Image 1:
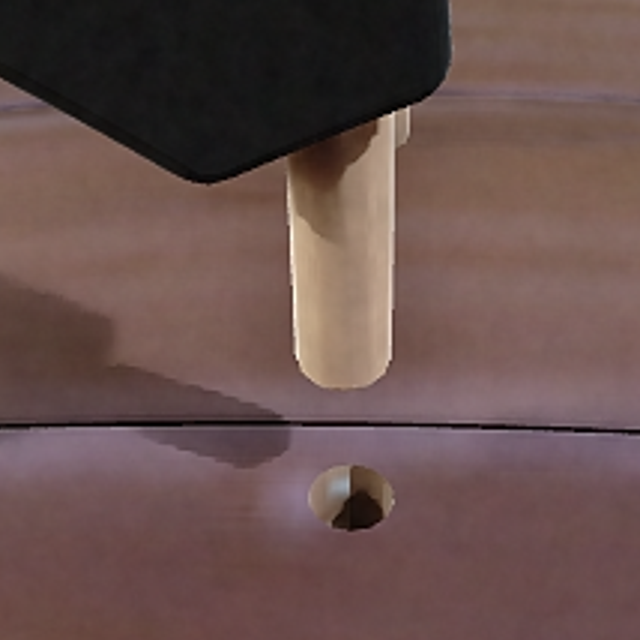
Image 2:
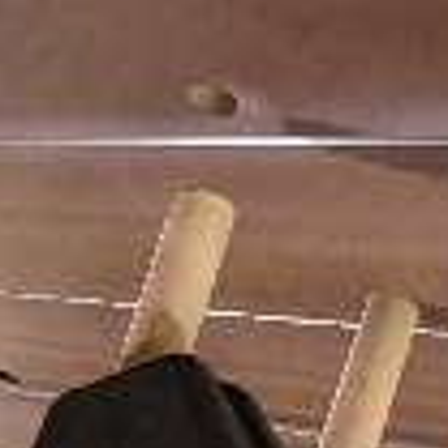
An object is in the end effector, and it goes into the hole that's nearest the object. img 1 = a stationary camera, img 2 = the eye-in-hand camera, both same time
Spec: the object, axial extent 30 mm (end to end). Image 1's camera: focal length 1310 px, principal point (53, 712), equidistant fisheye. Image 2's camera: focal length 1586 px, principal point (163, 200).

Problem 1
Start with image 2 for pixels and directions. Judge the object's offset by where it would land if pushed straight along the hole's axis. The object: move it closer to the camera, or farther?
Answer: Closer
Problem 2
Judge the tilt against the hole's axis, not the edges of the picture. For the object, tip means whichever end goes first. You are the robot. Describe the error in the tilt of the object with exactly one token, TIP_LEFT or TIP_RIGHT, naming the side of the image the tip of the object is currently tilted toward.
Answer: TIP_LEFT
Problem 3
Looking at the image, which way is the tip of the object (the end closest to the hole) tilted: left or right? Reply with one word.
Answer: left
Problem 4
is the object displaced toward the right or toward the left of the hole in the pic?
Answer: toward the right
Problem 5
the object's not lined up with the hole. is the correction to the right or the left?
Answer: to the left
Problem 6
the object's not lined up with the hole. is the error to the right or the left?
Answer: to the right
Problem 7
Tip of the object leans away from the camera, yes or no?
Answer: No
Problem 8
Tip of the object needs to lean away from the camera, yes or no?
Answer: Yes
